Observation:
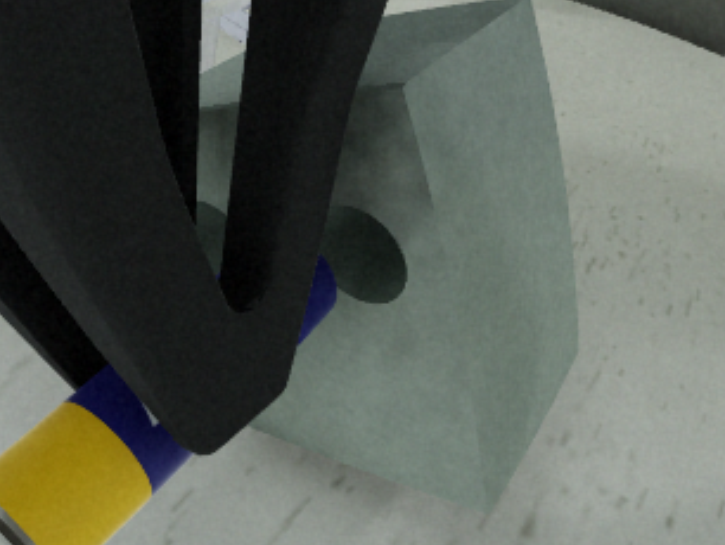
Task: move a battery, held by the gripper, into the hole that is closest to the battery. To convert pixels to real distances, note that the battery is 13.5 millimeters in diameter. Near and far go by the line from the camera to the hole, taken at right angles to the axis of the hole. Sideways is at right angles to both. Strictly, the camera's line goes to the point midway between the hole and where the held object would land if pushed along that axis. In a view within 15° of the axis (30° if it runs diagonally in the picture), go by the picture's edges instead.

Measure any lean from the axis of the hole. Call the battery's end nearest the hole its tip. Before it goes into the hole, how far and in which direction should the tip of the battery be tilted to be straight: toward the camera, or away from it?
5.7° toward the camera
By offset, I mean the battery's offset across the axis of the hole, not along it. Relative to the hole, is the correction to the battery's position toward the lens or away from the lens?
Toward the lens
